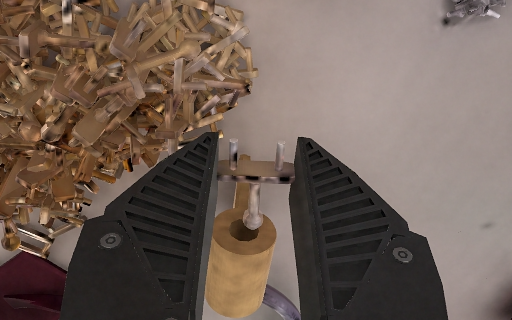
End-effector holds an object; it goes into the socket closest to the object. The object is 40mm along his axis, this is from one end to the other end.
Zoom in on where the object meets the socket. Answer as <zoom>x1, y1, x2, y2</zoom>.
<zoom>180, 140, 300, 260</zoom>
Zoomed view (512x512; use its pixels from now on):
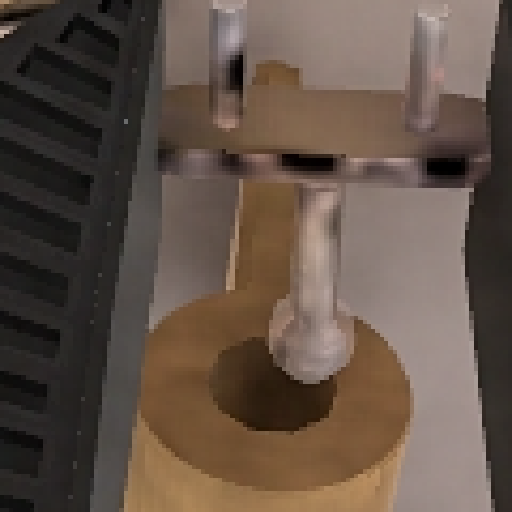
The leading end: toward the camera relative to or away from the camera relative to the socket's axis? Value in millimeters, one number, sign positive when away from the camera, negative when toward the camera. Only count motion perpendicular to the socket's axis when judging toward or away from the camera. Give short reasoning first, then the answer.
Leading end at [309, 366], socket at [272, 383]
Gap along the axis ≈ 2.3 mm
Pushed straight in, it lands at [306, 384]
Its miss has a component of 4.9 px away from the camera
Scale that way ≈ 8.05 px/mm
Offset = 4.9 / 8.05 = 0.6 mm
Answer: 0.6
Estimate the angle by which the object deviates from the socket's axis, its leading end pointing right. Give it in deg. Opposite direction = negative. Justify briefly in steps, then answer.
Leading end at [309, 366]
30 mm back along its center line: [324, 106]
If it were straight, that would be at [357, 91]
The difference has a component of 29.6 px left
At about 12.82 px/mm, that's 29.6 / 12.82 = 2.3 mm
Its tail end leans asin(2.3 / 30) = 4° that way, so its leading end points right
Answer: 4
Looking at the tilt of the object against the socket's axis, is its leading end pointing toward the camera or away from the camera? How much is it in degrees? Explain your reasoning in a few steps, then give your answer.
Leading end at [309, 366]
30 mm back along its center line: [324, 106]
If it were straight, that would be at [357, 91]
The difference has a component of 17.5 px toward the camera
At about 7.5 px/mm, that's 17.5 / 7.5 = 2.3 mm
Its tail end leans asin(2.3 / 30) = 4° that way, so its leading end points away from the camera
Answer: Away, 4°
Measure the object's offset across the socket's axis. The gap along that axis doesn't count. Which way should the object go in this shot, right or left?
It should go left.
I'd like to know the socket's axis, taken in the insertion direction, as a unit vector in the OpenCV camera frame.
[-0.13, 0.80, 0.58]
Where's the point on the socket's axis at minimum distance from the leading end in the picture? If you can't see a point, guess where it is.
[275, 365]
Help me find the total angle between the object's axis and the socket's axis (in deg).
6°
